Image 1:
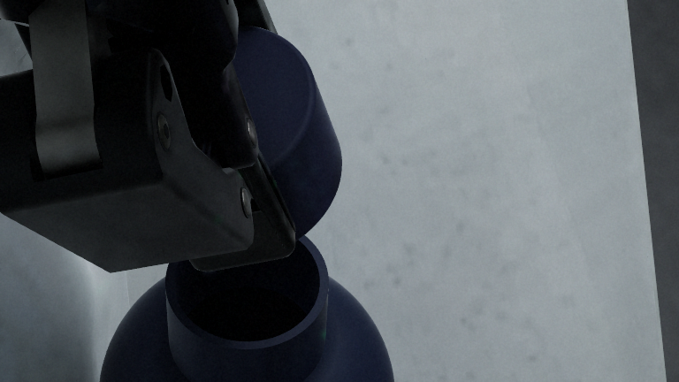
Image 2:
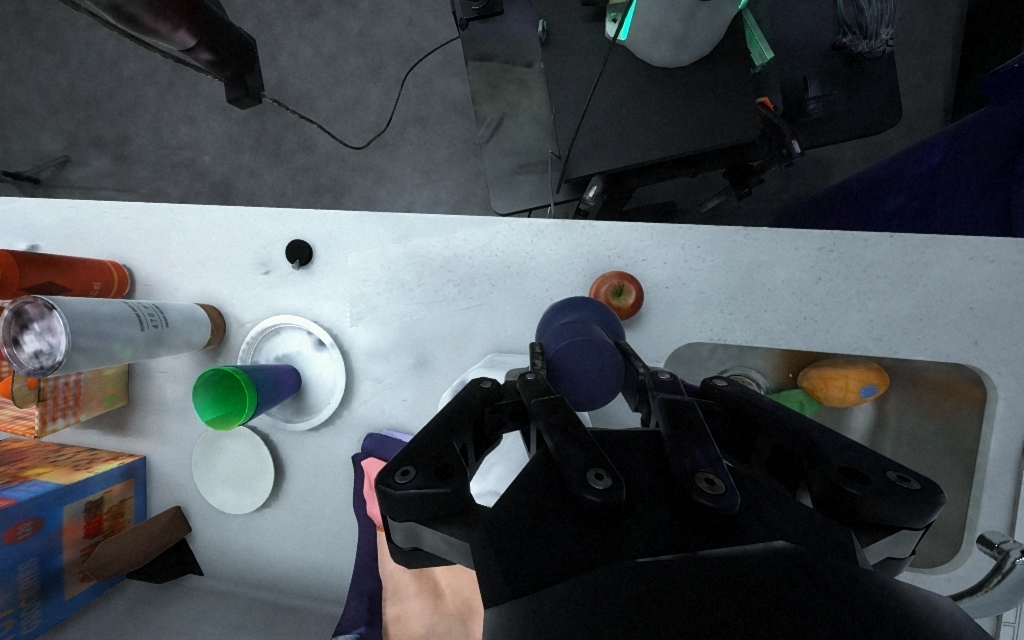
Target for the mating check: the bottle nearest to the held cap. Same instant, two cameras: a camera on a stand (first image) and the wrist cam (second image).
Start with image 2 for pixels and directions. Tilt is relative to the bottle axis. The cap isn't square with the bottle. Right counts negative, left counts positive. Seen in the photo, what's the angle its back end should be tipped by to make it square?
4.7°
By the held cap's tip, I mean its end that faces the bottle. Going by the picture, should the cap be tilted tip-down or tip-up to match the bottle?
tip-down
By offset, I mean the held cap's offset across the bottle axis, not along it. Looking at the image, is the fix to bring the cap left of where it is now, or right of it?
The fix is to bring it right.
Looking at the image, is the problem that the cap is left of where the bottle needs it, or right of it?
It's left of it.
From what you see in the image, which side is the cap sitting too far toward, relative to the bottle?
The left
